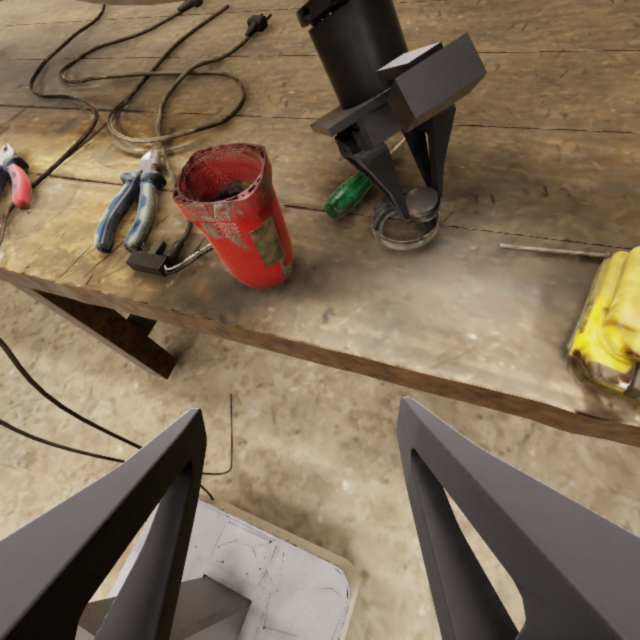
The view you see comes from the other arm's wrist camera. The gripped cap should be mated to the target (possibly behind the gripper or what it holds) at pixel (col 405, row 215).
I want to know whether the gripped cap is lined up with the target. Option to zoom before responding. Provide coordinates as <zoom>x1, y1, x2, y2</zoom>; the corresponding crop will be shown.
<zoom>370, 120, 570, 320</zoom>
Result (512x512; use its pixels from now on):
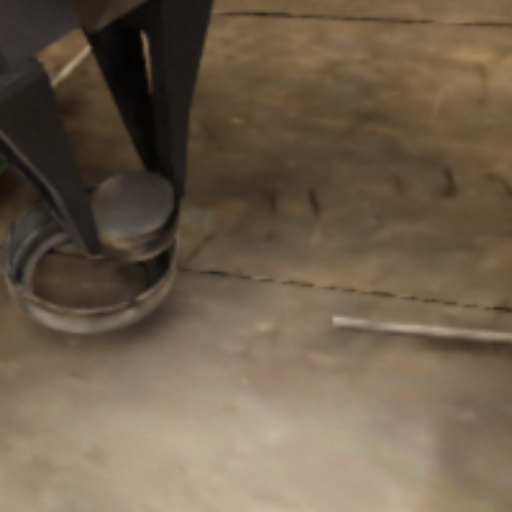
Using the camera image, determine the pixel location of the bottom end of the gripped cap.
(132, 225)
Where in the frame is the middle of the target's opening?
(89, 245)
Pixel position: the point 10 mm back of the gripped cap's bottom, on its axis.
(130, 206)
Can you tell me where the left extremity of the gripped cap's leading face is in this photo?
(86, 230)
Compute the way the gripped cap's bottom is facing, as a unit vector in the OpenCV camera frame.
[0.31, 0.39, 0.86]
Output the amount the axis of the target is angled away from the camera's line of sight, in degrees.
45°
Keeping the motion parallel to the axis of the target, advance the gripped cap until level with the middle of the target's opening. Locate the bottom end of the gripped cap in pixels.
(131, 247)
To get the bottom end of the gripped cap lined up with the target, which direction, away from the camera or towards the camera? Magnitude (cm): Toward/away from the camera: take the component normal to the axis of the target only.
Away, 0.1 cm
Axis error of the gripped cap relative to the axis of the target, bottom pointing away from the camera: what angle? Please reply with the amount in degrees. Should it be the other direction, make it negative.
+6
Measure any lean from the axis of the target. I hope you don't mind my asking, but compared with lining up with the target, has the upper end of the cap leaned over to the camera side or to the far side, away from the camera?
Camera side
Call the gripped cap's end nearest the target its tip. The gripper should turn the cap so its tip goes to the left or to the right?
So the tip goes to the left.
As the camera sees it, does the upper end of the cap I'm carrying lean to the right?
No
